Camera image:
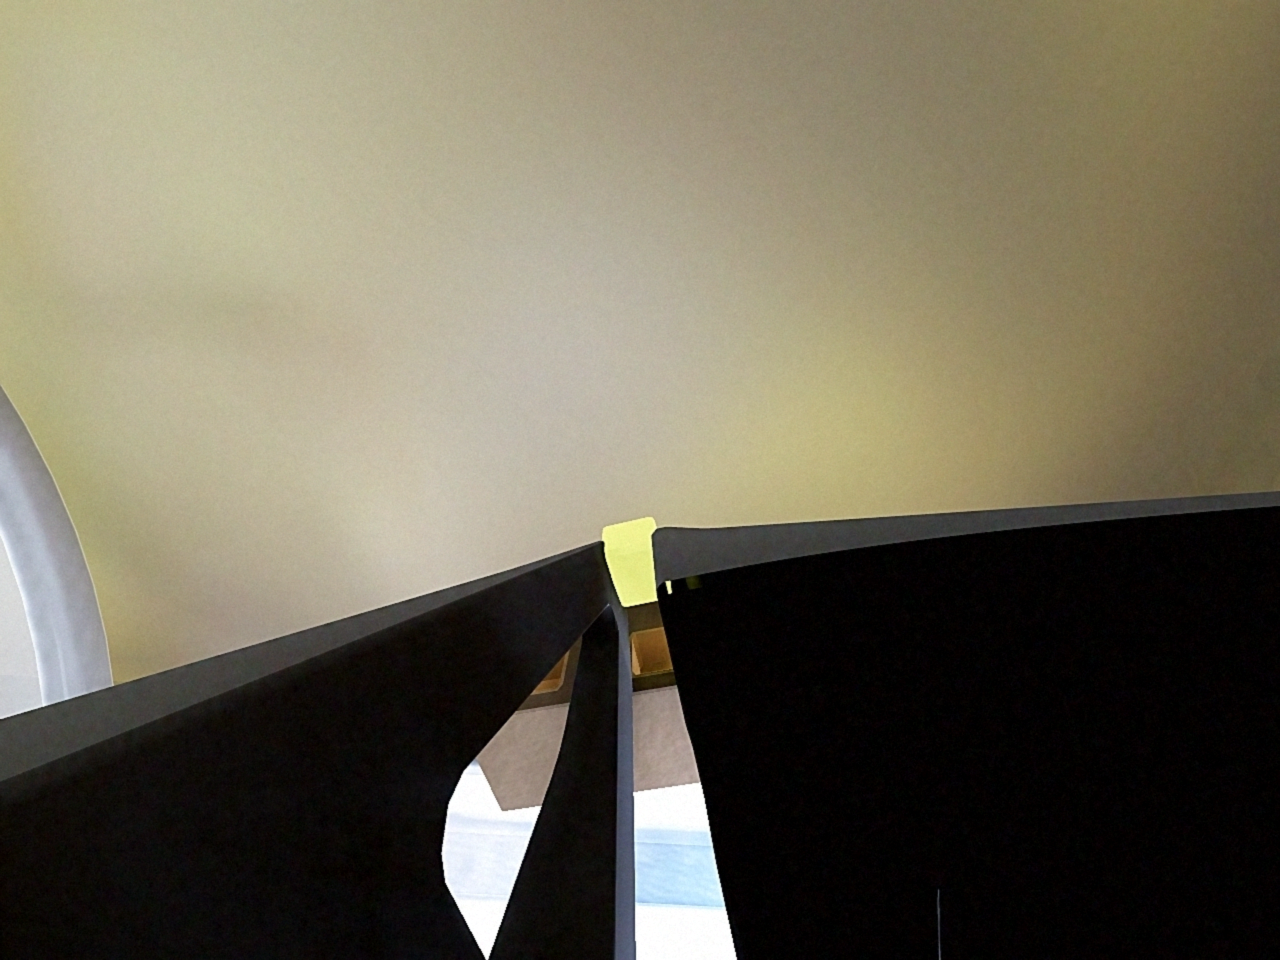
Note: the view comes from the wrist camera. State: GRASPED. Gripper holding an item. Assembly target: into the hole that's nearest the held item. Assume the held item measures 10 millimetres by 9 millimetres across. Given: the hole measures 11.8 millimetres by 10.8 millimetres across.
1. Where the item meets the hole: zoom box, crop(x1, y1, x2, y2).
crop(540, 460, 810, 730)
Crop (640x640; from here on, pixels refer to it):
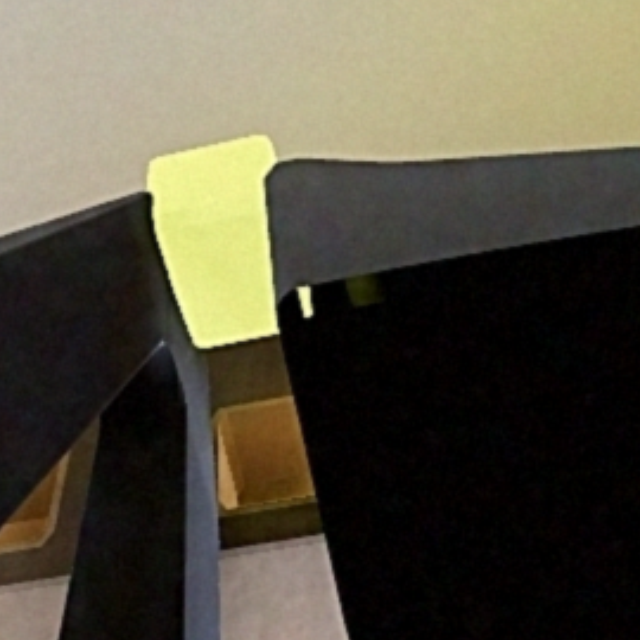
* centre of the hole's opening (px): (287,447)
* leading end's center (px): (252,304)
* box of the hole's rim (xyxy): [217, 391, 367, 510]
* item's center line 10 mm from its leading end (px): (219,213)
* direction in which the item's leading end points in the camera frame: [0.26, 0.83, 0.50]
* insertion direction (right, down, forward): [0.20, 0.92, 0.35]
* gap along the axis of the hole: 0.0114 m
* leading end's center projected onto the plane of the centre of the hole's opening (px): (277,412)
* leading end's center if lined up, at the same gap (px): (261,335)
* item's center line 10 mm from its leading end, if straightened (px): (227,199)
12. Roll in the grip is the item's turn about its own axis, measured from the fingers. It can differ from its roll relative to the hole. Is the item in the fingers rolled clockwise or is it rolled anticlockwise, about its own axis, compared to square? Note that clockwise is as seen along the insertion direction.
clockwise
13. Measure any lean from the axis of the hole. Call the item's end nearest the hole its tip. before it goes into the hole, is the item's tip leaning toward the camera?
no
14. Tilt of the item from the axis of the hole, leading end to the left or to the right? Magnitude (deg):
right, 5 degrees
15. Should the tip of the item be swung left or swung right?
It should be swung left.
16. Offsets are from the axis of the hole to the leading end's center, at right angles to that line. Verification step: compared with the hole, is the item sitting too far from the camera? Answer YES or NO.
YES
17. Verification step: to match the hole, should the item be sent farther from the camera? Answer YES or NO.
NO
